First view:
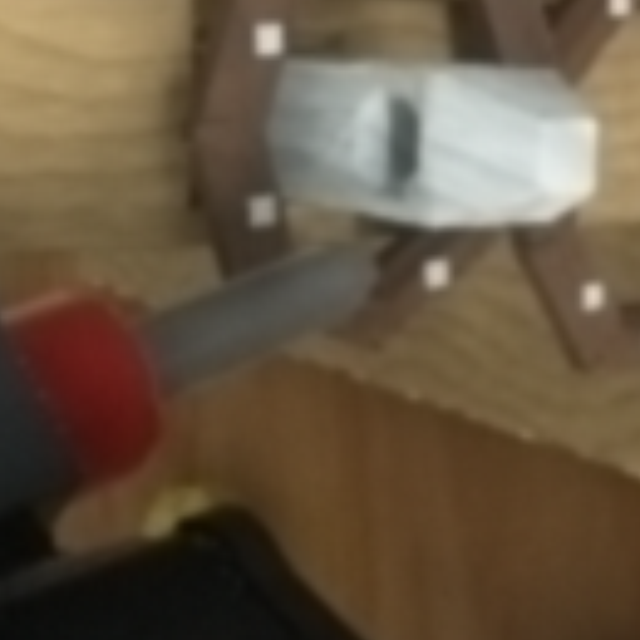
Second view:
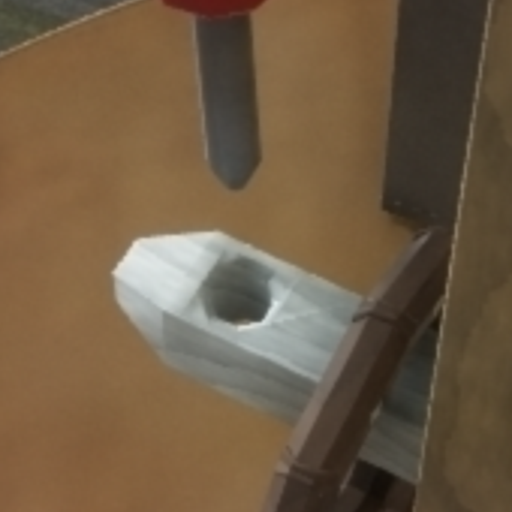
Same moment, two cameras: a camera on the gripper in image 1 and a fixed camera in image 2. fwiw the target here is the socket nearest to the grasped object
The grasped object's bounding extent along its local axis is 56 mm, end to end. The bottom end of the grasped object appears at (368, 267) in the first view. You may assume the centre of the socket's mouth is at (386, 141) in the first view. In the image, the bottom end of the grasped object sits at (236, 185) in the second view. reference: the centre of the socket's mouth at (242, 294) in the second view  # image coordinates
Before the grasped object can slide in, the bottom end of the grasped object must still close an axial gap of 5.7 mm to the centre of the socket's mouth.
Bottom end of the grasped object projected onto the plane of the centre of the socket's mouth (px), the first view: (424, 263)
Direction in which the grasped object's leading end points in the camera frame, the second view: [0.00, 0.74, 0.68]
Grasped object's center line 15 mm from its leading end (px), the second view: (226, 78)
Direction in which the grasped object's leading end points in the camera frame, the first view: [0.74, -0.25, 0.63]
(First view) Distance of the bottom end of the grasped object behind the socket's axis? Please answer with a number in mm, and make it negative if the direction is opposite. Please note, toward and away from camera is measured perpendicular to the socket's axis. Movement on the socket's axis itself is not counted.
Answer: -4.7
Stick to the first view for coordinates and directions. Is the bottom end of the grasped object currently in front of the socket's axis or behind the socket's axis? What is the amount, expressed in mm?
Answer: In front, 4.7 mm
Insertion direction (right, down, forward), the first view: [0.86, -0.01, 0.51]
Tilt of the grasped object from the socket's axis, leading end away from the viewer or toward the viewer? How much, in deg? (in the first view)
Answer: Away, 9°
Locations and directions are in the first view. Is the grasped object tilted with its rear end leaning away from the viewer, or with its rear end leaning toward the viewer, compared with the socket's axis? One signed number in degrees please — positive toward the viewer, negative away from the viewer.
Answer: 9
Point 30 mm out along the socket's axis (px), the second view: (237, 137)
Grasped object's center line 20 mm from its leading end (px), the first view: (179, 348)
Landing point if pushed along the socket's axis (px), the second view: (237, 213)
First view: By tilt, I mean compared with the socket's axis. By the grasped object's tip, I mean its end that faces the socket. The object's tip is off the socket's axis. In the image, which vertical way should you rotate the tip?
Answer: Down
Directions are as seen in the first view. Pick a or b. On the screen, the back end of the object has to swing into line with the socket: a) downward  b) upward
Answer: b
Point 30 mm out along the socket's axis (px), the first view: (63, 146)
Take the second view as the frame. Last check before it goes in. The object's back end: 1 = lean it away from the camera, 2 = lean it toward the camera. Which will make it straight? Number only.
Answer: 2
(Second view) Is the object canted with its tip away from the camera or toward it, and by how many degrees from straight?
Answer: Tip toward the camera, 16°
